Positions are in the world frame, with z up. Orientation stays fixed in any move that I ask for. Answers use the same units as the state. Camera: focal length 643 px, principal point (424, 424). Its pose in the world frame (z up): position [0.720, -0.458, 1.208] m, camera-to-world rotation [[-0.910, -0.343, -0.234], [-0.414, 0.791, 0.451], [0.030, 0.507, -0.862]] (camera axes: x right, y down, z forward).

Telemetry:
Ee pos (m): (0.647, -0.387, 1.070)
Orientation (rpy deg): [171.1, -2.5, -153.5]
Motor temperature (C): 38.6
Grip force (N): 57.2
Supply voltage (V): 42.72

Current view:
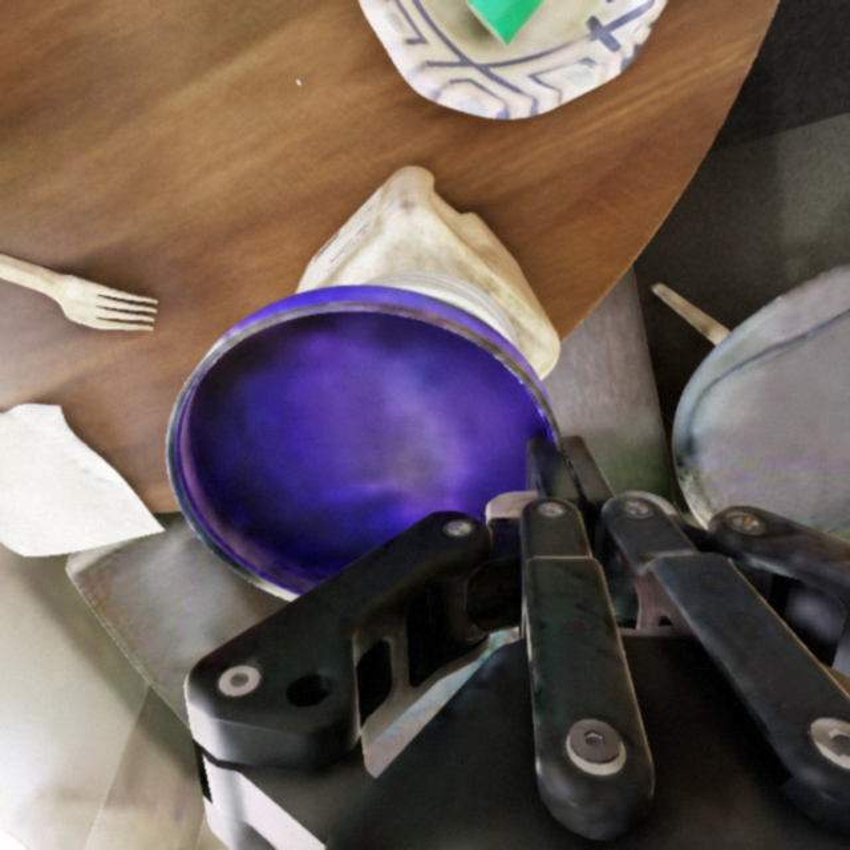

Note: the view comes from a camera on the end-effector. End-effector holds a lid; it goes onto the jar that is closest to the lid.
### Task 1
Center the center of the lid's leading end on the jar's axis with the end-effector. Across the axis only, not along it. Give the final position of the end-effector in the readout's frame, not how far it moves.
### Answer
(0.626, -0.373, 1.070)
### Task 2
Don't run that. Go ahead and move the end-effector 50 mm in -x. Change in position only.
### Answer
(-0.050, 0.000, 0.000)
